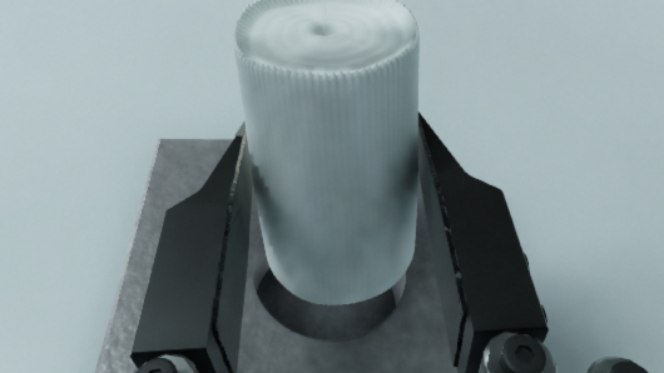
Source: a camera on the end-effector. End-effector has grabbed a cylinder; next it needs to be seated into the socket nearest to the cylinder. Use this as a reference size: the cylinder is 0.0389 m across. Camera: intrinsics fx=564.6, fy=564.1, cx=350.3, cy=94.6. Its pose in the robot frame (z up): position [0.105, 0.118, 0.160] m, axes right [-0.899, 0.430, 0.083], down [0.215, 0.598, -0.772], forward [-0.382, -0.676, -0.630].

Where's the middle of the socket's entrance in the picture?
[329, 264]
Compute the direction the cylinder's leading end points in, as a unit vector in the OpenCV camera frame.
[0.04, 0.83, 0.55]
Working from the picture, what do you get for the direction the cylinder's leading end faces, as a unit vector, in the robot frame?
[-0.07, 0.14, -0.99]
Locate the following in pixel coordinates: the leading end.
[340, 245]
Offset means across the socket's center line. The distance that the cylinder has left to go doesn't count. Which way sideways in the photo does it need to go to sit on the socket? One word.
left
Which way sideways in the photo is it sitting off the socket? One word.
right
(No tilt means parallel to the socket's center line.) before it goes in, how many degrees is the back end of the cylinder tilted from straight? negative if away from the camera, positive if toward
-5°
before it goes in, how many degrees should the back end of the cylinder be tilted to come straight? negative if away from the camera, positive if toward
+5°
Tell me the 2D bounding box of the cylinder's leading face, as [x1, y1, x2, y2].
[268, 193, 412, 308]
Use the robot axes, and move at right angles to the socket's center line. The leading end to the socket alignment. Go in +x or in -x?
+x
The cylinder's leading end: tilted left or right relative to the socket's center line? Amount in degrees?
right, 7°
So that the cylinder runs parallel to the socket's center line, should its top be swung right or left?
right
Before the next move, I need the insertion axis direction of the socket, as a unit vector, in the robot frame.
[0.00, 0.00, -1.00]
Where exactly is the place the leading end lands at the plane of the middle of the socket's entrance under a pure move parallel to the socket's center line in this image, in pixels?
[338, 263]
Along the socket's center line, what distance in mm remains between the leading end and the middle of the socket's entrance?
8.0 mm
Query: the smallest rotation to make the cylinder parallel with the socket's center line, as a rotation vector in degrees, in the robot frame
[-8, -4, 0]
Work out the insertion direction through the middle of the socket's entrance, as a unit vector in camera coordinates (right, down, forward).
[-0.08, 0.77, 0.63]
